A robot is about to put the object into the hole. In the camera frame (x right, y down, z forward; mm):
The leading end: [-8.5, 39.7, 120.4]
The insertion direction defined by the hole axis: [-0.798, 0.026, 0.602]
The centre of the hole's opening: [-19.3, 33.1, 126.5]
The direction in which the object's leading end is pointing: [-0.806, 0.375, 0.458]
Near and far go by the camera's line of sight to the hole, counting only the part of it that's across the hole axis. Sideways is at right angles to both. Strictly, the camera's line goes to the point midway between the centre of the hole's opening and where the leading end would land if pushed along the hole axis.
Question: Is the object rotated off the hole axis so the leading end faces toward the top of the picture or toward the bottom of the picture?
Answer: down
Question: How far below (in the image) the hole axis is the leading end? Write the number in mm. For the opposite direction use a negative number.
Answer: 5.9
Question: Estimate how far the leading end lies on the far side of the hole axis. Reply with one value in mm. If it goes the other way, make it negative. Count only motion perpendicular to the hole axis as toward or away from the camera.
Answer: 4.0
